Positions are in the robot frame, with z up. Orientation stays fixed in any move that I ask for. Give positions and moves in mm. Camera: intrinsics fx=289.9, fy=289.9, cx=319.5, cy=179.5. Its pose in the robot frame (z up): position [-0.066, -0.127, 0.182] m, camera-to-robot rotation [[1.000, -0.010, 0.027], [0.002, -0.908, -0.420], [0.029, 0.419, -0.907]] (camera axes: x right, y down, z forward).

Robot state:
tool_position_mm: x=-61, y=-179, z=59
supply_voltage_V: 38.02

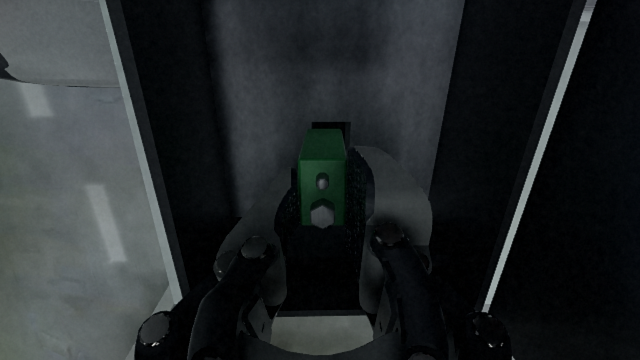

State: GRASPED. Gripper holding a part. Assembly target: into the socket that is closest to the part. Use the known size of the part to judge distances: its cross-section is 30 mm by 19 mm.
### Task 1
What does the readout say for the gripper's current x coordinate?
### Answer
-61 mm

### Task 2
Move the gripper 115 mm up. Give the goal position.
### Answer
x=-61, y=-179, z=174
